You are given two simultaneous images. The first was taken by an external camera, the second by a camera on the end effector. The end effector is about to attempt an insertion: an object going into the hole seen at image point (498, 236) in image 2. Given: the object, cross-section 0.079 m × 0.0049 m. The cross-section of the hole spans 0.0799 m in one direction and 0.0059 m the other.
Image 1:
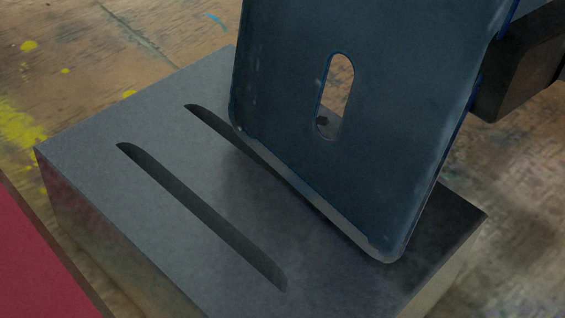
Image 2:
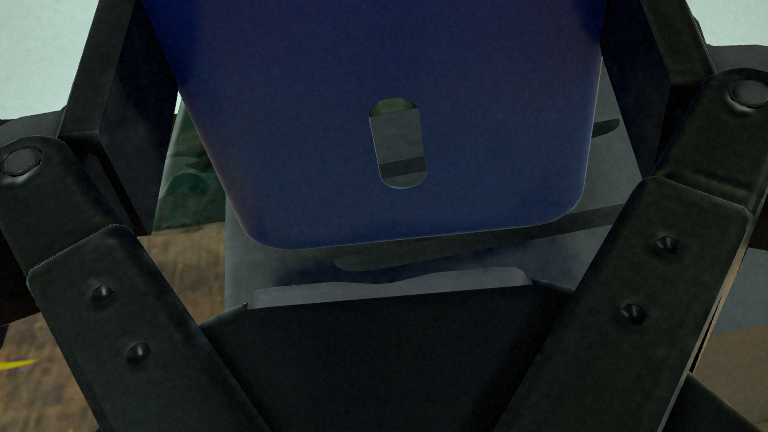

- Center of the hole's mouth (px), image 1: (265, 160)
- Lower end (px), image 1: (304, 190)
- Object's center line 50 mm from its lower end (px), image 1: (340, 56)
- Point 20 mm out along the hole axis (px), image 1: (268, 117)
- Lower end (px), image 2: (413, 234)
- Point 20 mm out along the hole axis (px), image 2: (495, 176)
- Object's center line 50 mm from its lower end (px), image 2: (390, 86)
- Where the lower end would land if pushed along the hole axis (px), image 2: (415, 244)
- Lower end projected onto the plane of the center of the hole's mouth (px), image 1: (303, 197)

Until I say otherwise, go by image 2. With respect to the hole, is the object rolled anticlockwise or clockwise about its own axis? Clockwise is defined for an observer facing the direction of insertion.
Clockwise

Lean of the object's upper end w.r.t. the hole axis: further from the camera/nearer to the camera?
Nearer

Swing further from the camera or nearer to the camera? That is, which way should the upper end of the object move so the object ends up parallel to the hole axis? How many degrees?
Further, 8°

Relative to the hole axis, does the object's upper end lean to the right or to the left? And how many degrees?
Right, 1°

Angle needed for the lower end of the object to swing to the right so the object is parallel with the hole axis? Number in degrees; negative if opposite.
1

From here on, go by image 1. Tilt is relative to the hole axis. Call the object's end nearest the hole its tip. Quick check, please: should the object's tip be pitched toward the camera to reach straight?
No

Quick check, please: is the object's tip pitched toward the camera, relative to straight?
Yes

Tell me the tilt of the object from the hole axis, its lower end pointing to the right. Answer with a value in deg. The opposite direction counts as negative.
-5
